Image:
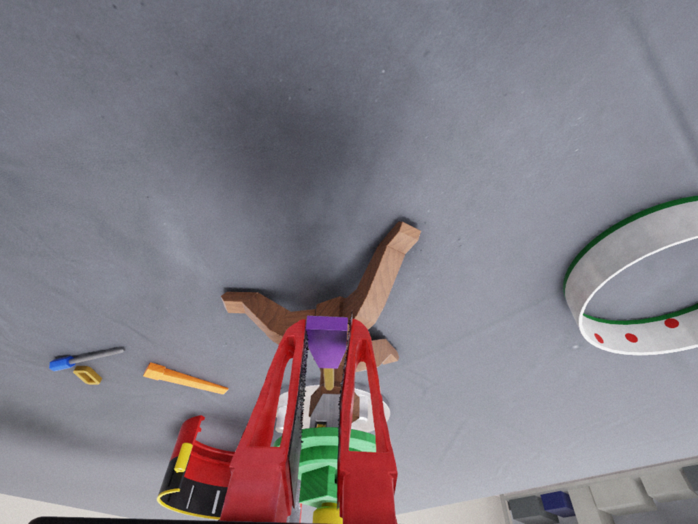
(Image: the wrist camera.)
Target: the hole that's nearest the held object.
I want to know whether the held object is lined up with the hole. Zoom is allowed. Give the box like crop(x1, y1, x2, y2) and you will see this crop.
crop(280, 350, 390, 460)
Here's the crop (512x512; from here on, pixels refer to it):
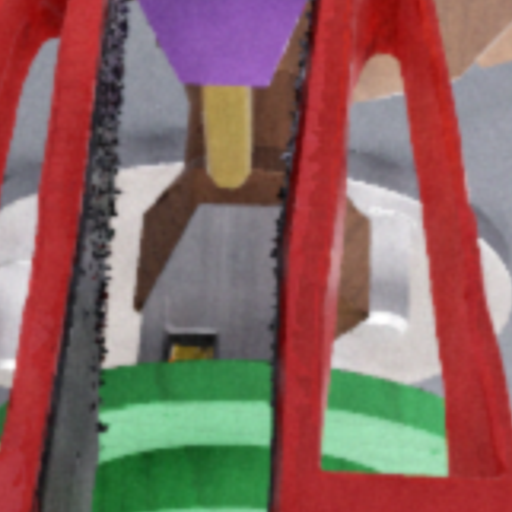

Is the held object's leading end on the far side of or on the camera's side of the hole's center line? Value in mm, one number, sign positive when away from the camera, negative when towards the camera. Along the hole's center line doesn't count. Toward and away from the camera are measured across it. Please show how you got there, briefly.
Leading end at (229, 168), hole at (189, 355)
Gap along the axis ≈ 29.8 mm
Pushed straight in, it lands at (237, 279)
Its miss has a component of 68.5 px away from the camera
Scale that way ≈ 7.86 px/mm
Offset = 68.5 / 7.86 = 8.7 mm
Answer: 8.7

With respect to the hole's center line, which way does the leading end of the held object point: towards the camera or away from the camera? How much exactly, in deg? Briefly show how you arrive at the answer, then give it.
If it were straight, the held object would be seen about 27° from end-on
It's seen about 18° from end-on
Its tail end leans 27 - 18 = 9° towards the camera, so its leading end points away from the camera
Answer: away, 9°

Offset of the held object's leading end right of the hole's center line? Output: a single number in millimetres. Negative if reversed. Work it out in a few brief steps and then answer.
Leading end at (229, 168), hole at (189, 355)
Gap along the axis ≈ 29.8 mm
Pushed straight in, it lands at (237, 279)
Its miss has a component of 54.5 px right
Scale that way ≈ 7.98 px/mm
Offset = 54.5 / 7.98 = 6.8 mm
Answer: 6.8
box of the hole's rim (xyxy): [163, 330, 215, 380]
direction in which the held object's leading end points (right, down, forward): [-0.03, 0.59, 0.81]
